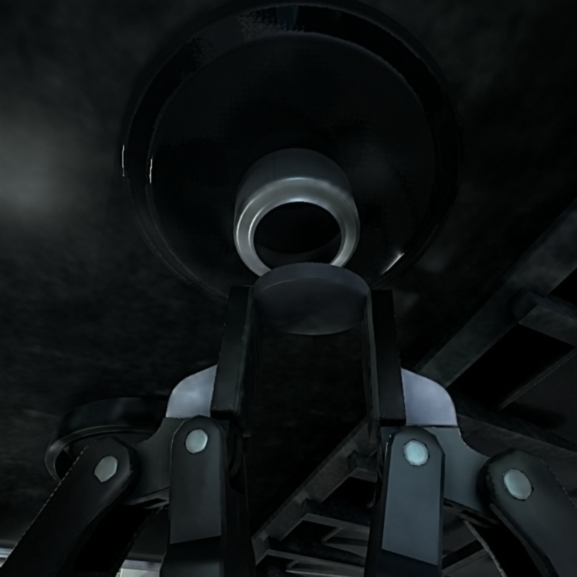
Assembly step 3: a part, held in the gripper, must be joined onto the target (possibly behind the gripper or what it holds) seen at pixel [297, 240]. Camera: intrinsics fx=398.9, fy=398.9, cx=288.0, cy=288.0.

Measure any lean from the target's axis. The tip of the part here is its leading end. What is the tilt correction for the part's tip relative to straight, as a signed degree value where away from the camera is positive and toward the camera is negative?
+19°
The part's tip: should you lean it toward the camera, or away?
away
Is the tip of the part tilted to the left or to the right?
The tip is tilted to the right.
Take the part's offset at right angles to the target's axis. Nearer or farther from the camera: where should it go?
nearer
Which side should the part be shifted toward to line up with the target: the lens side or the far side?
the lens side
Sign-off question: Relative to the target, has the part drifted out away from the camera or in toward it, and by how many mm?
Out away from the camera, 1.9 mm
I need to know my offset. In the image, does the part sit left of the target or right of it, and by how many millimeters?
Right of it, 2.0 mm
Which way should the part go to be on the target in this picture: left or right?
left
